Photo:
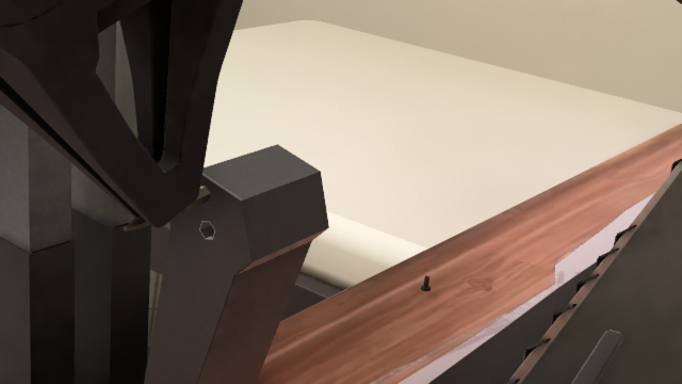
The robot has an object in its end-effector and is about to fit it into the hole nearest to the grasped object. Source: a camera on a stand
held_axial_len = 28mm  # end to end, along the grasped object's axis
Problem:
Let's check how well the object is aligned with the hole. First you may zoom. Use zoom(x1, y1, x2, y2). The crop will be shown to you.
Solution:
zoom(100, 130, 250, 280)
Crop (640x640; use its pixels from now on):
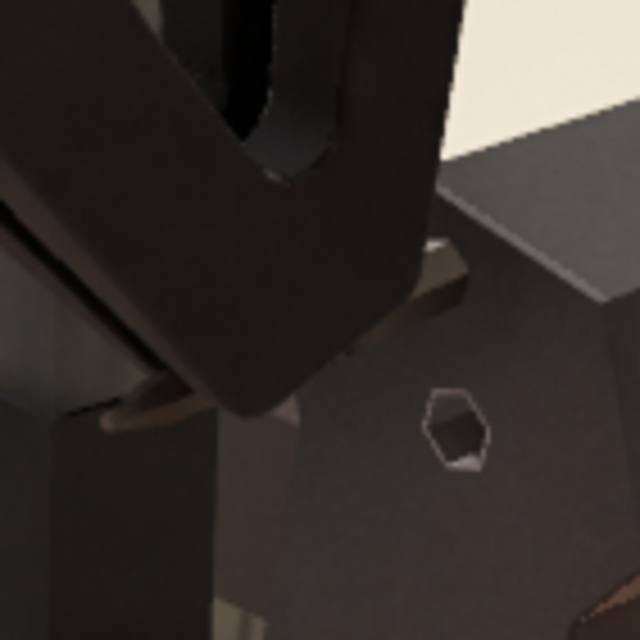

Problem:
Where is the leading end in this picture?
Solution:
[443, 271]

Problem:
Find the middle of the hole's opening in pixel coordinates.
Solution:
[456, 429]

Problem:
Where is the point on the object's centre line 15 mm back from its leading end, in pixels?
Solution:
[270, 350]

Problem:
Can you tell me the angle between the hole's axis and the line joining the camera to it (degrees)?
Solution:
47

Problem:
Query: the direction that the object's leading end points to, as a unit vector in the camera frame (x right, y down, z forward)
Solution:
[0.56, -0.30, 0.77]

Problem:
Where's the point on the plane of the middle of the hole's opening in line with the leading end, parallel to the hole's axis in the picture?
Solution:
[477, 259]

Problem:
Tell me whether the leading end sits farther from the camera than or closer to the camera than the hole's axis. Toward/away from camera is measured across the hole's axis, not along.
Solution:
closer

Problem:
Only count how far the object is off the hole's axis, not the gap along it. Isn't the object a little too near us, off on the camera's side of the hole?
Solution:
Yes

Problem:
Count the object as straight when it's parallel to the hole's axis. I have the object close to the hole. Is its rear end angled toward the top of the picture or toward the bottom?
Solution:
Bottom

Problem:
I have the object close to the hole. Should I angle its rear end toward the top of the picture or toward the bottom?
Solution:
Top
